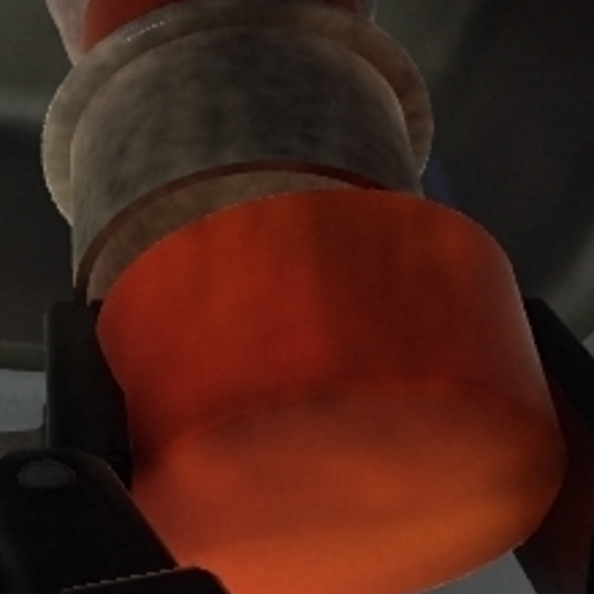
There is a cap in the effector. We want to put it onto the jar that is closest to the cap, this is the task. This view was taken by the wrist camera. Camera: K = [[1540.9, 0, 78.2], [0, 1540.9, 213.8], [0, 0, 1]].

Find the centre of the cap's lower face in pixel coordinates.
(303, 322)
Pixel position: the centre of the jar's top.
(256, 294)
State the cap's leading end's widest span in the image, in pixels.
423
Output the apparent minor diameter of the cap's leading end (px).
240
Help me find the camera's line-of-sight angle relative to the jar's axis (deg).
48
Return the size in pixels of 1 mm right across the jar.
9.5
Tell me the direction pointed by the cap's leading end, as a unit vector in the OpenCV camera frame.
[-0.06, -0.77, 0.64]
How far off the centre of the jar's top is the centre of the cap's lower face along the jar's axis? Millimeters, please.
3.4 mm
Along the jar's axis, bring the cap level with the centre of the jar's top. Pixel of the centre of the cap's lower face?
(298, 297)
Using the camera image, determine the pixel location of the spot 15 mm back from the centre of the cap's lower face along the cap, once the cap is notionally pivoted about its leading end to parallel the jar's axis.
(323, 438)
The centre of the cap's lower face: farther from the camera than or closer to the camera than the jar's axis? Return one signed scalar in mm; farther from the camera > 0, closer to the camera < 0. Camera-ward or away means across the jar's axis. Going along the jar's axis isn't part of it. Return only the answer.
+1.5
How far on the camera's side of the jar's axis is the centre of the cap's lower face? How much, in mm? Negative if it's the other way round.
-1.5
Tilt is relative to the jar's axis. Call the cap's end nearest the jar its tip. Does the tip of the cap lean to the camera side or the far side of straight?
It leans to the camera side, by 6°.
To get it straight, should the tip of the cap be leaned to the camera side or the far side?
Lean it 6° to the far side.
